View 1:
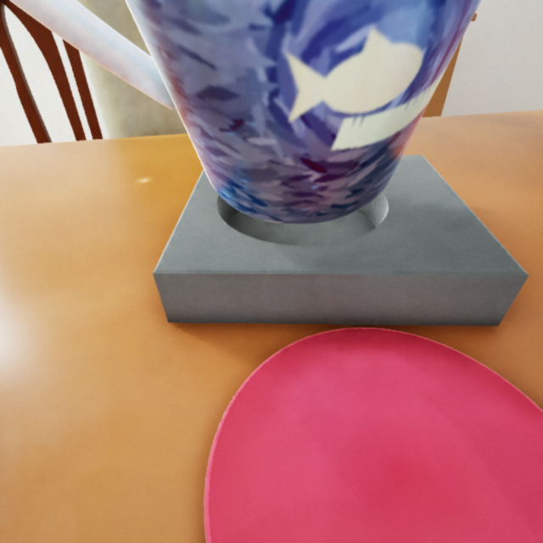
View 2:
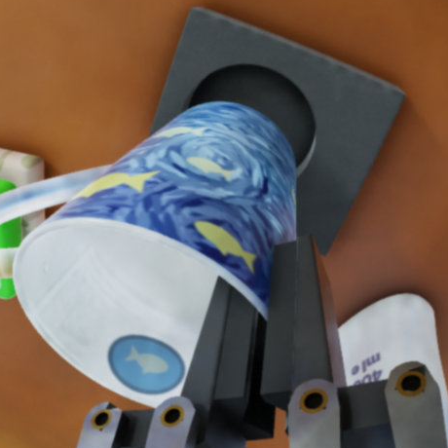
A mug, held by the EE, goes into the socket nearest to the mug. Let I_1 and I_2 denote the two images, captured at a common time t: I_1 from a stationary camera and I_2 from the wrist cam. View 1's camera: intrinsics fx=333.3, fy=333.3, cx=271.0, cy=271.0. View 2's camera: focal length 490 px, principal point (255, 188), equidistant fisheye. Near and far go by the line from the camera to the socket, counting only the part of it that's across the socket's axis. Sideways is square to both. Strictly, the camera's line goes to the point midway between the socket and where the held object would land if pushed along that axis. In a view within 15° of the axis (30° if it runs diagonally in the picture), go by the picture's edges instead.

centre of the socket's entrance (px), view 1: (301, 197)
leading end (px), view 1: (298, 163)
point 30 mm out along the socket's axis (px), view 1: (303, 122)
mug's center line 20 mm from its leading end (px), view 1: (298, 109)
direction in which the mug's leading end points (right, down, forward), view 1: [0.05, 0.59, 0.80]
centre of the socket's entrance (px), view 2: (246, 132)
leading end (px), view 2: (229, 160)
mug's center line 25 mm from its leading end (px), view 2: (214, 190)
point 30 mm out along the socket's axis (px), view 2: (237, 150)
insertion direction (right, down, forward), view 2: [0.12, -0.38, 0.92]
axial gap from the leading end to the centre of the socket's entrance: 18.7 mm
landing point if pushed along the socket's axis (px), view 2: (235, 148)
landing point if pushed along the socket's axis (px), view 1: (296, 209)

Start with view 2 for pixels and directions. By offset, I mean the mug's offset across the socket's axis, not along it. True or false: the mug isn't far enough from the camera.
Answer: False

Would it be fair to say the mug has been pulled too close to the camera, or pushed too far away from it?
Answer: pushed

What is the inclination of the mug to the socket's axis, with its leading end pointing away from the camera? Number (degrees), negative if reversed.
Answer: -14.5

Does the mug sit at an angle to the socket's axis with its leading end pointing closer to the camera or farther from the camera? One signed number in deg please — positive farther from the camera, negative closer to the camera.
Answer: -14.5

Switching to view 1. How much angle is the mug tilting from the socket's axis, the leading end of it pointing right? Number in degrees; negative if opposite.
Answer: +0.8

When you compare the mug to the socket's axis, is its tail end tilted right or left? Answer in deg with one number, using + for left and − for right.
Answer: +0.8
